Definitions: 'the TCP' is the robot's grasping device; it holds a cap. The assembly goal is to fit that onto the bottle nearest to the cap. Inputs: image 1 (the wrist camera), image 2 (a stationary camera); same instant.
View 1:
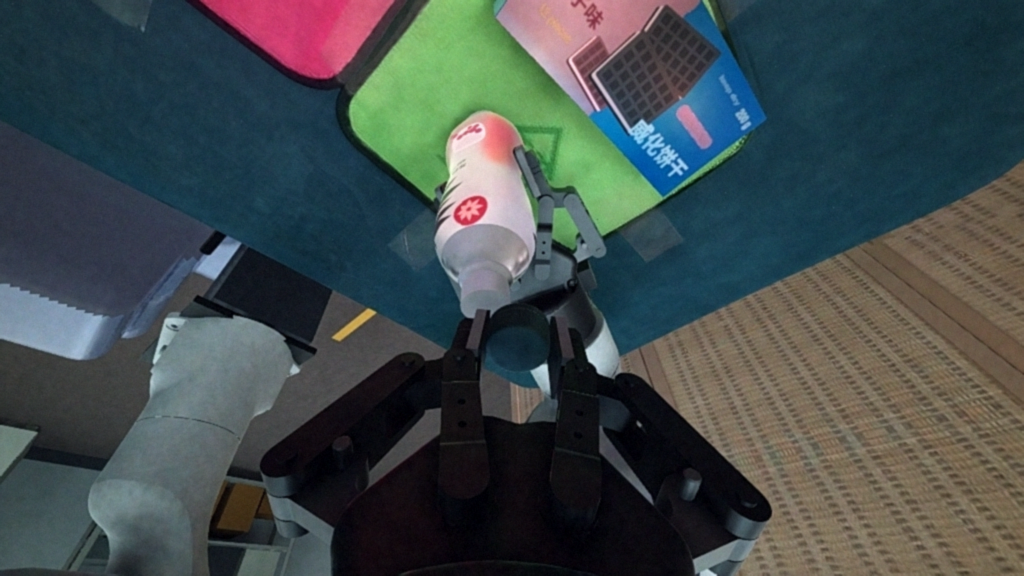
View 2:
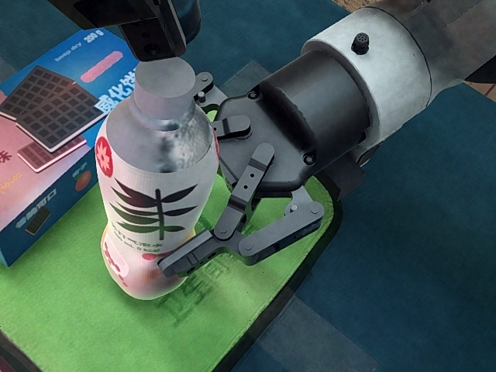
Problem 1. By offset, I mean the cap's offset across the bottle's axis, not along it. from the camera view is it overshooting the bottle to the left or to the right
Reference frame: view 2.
to the left
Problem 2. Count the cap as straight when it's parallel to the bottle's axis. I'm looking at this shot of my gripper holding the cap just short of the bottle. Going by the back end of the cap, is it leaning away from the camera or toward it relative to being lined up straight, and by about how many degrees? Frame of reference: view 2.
Toward the camera, 7.7°
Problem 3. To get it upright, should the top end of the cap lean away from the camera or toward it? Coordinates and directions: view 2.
away
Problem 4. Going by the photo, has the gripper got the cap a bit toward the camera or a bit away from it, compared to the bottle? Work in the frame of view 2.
A bit away from the camera, 17.0 mm.
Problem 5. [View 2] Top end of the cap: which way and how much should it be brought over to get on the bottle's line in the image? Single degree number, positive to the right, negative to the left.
12.5°
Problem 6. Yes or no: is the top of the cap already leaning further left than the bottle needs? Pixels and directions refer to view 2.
yes
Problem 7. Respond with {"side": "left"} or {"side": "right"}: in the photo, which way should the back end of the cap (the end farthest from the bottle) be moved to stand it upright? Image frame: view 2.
{"side": "right"}
